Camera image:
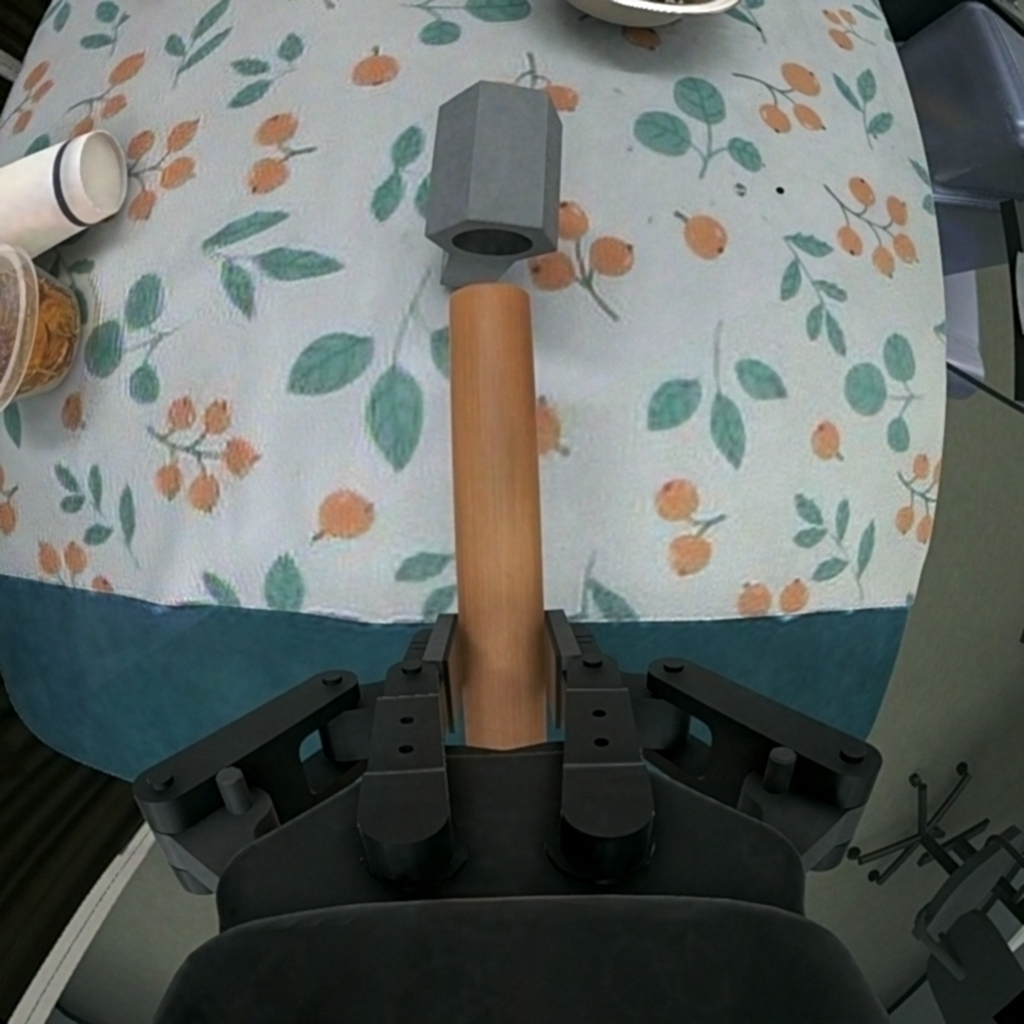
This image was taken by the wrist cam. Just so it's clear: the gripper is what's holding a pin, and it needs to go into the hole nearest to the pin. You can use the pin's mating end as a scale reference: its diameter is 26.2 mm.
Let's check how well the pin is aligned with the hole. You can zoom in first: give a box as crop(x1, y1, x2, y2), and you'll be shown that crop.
crop(210, 210, 760, 760)
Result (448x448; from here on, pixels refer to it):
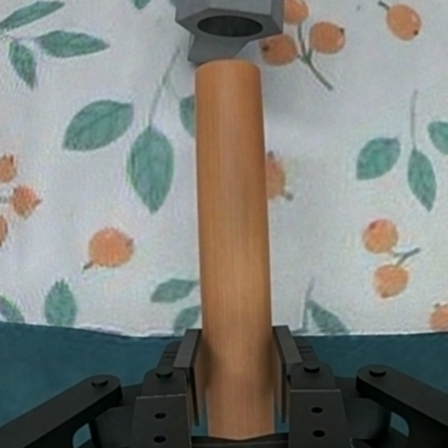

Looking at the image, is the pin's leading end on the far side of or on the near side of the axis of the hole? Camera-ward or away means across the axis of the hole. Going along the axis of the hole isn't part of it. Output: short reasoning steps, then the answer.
Leading end at [227, 71], hole at [230, 27]
Gap along the axis ≈ 22.3 mm
Pushed straight in, it lands at [231, 17]
Its miss has a component of 9.5 px to the near side
Scale that way ≈ 0.82 px/mm
Offset = 9.5 / 0.82 = 11.6 mm
Answer: Near side

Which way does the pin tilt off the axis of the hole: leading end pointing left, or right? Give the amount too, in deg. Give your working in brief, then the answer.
Leading end at [227, 71]
50 mm back along its center line: [231, 200]
If it were straight, that would be at [220, 200]
The difference has a component of 11.1 px right
At about 2.68 px/mm, that's 11.1 / 2.68 = 4.1 mm
Its tail end leans asin(4.1 / 50) = 5° that way, so its leading end points left
Answer: 5° left

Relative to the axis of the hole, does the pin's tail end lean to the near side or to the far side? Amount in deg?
8° to the near side

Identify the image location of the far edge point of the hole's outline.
[229, 37]

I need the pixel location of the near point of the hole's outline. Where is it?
[230, 15]

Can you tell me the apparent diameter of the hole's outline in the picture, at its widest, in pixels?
66

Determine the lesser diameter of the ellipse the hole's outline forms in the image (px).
22

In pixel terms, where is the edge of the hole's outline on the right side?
[263, 29]

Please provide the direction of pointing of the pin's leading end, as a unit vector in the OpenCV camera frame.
[-0.04, -1.00, -0.05]

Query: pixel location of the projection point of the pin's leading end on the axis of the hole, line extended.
[226, 77]
